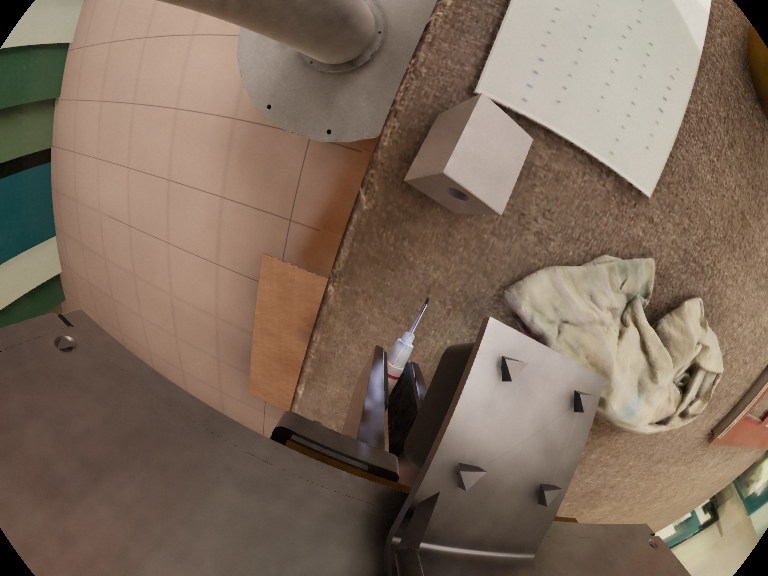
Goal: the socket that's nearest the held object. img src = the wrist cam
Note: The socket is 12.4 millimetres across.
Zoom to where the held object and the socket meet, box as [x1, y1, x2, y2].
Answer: [310, 120, 550, 360]
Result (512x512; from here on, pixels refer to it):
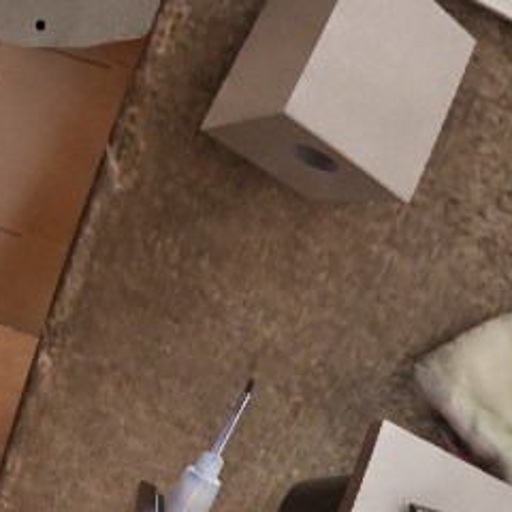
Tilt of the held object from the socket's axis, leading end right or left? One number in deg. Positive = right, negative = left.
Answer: 0
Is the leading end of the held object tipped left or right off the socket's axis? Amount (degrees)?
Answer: 0°
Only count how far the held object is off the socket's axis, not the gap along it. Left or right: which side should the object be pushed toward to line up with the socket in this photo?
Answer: left
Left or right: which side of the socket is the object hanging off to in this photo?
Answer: right
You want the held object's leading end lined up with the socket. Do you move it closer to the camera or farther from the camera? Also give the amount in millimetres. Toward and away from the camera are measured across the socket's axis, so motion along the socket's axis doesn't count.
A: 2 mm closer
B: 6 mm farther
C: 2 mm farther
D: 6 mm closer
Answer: D
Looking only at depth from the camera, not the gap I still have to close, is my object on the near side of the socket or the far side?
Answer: It's on the far side.
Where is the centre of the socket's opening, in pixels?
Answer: [313, 157]
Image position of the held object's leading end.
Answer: [253, 379]
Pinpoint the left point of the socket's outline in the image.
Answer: [287, 145]
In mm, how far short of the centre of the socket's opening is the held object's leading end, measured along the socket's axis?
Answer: 49 mm
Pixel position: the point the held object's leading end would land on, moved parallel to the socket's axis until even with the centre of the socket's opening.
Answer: [348, 183]
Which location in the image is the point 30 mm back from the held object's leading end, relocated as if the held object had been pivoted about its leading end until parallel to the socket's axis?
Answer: [192, 498]
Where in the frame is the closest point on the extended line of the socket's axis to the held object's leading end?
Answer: [214, 360]
